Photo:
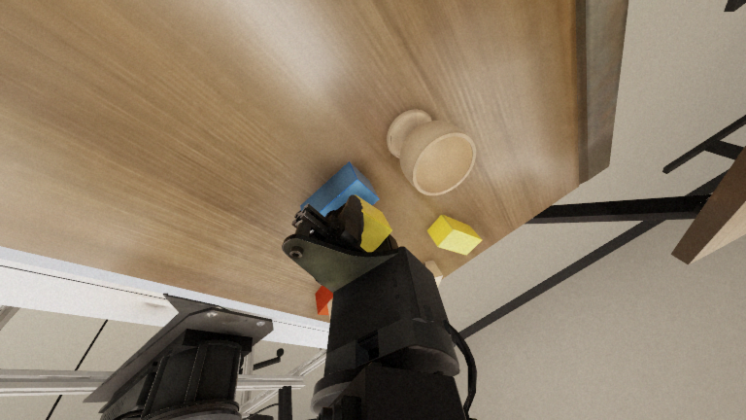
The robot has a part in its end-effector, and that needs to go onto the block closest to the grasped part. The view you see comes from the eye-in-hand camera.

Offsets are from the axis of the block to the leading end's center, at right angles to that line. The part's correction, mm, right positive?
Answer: -12 mm

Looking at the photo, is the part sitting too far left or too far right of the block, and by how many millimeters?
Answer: Too far right, 12 mm

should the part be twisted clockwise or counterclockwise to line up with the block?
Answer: clockwise

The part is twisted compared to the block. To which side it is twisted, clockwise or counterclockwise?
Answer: Counterclockwise

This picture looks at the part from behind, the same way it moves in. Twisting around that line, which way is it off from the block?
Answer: Counterclockwise.

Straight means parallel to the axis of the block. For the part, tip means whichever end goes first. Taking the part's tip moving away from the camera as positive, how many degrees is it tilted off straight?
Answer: 14°
